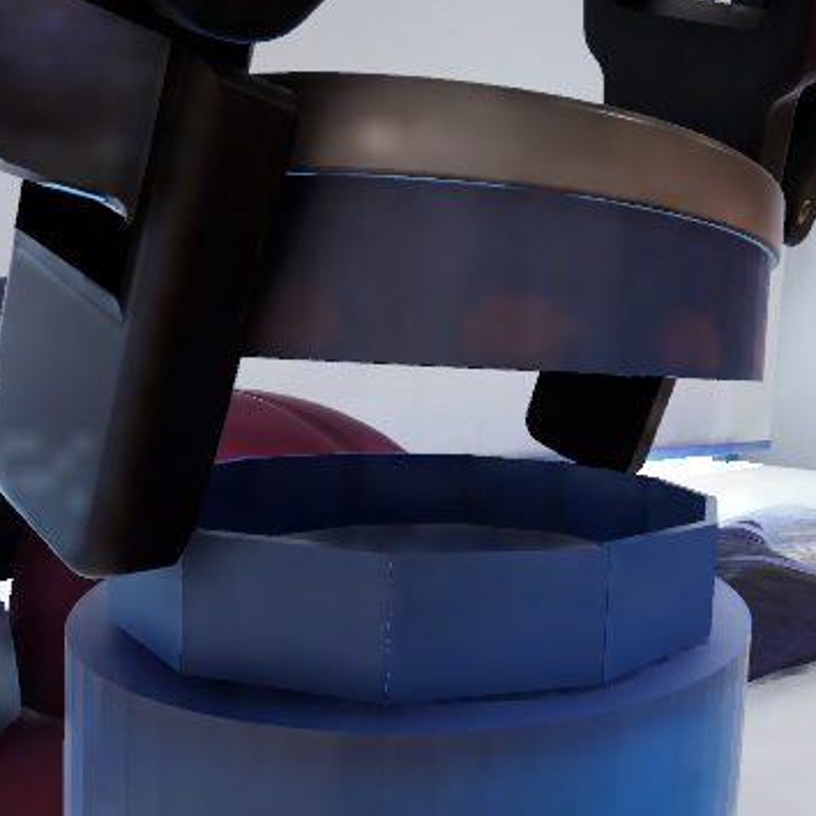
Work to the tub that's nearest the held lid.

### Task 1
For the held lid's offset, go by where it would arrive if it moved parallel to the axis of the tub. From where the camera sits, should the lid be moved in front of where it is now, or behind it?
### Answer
in front
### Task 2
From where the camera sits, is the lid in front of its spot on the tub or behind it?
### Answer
behind
